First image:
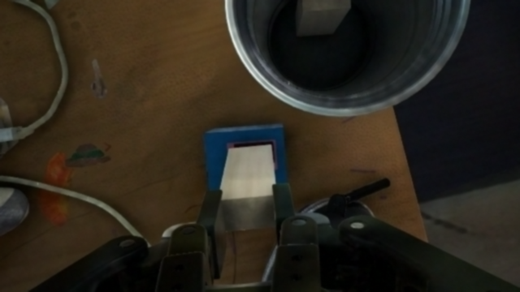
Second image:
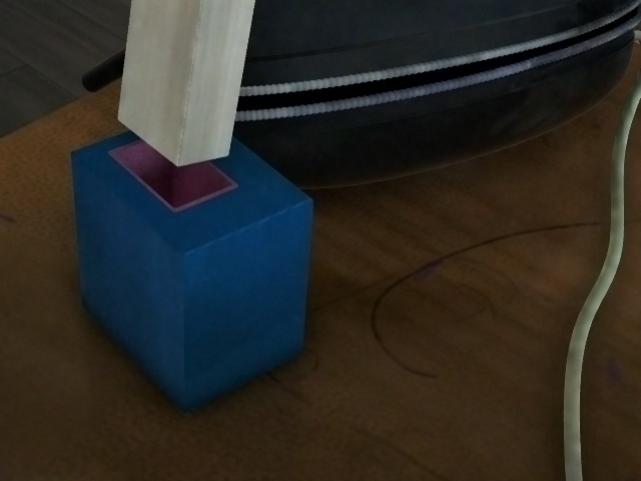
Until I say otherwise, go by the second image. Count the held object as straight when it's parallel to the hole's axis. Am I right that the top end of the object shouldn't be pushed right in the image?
Yes
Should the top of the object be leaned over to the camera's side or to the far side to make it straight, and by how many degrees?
To the camera's side, 7 degrees.
